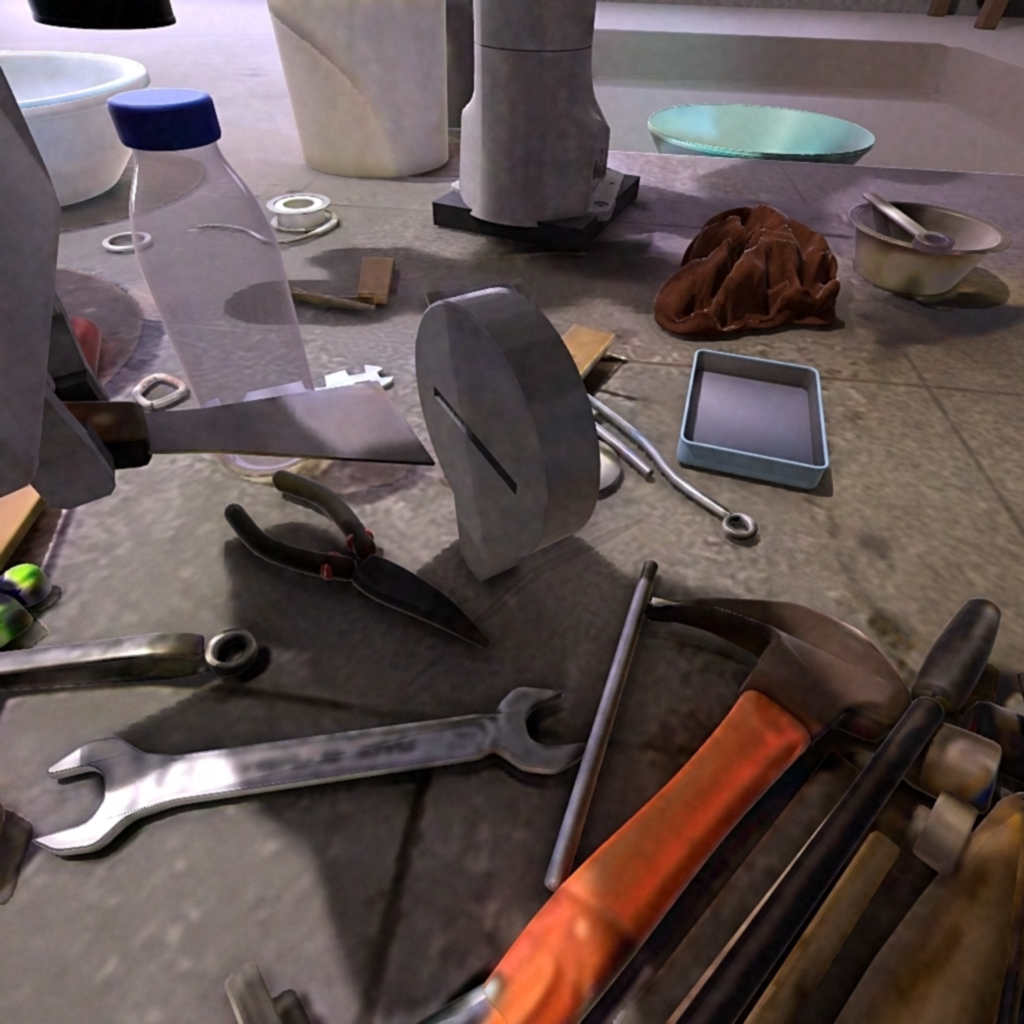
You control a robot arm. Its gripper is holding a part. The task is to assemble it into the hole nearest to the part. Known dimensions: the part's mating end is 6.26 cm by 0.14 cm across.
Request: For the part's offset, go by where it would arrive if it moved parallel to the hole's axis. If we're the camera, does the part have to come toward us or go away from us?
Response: toward us
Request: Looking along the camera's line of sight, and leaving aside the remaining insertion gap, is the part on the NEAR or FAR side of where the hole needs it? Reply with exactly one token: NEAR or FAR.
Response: FAR
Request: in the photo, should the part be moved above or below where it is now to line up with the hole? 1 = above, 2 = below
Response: 2
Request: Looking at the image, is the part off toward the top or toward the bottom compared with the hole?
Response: It's off toward the top of the image.
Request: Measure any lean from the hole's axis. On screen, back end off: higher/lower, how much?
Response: Higher, 13.3°
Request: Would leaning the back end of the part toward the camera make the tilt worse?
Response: Yes
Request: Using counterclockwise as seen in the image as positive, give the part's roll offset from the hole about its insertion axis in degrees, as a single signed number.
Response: 2.5
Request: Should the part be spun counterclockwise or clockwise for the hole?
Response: Clockwise
